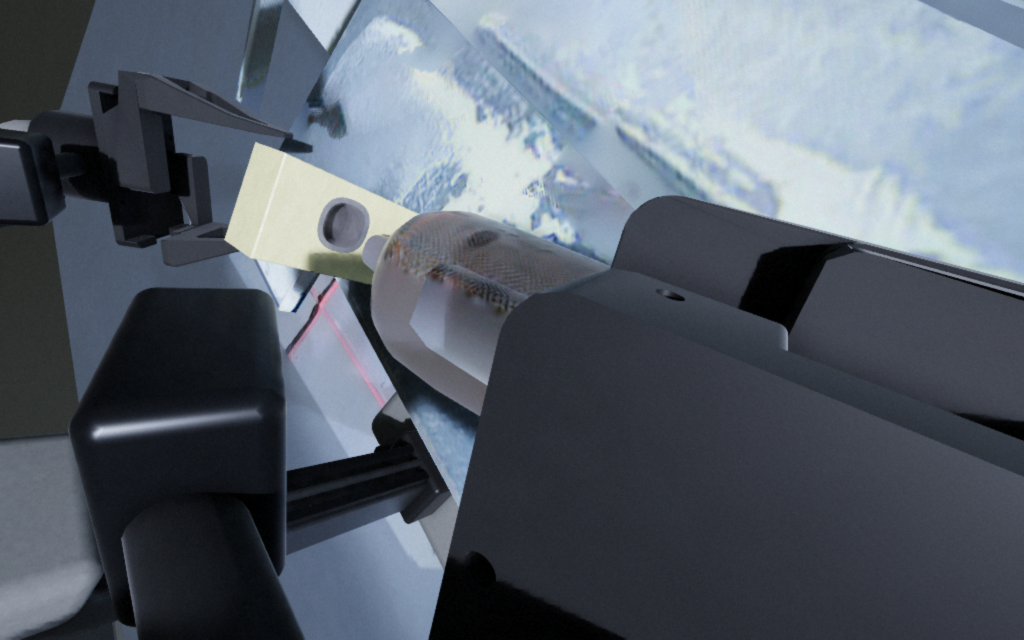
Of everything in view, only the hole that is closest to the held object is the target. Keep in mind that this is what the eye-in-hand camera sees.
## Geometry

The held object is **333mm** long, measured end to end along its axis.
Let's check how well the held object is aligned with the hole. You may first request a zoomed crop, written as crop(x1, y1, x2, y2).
crop(270, 140, 500, 370)
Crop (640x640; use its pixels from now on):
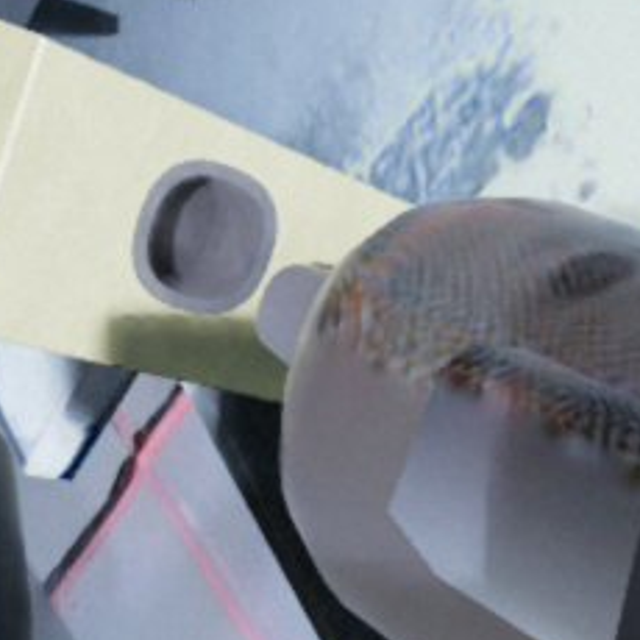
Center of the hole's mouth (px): (208, 239)
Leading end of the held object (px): (298, 310)
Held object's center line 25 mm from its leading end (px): (392, 358)
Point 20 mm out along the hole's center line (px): (275, 271)
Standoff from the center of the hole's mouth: 16.0 mm
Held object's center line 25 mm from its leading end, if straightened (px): (391, 356)
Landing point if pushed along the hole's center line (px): (245, 284)

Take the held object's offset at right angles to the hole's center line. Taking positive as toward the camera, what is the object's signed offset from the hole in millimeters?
-10.5 mm

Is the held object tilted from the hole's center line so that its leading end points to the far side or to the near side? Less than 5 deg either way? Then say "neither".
neither
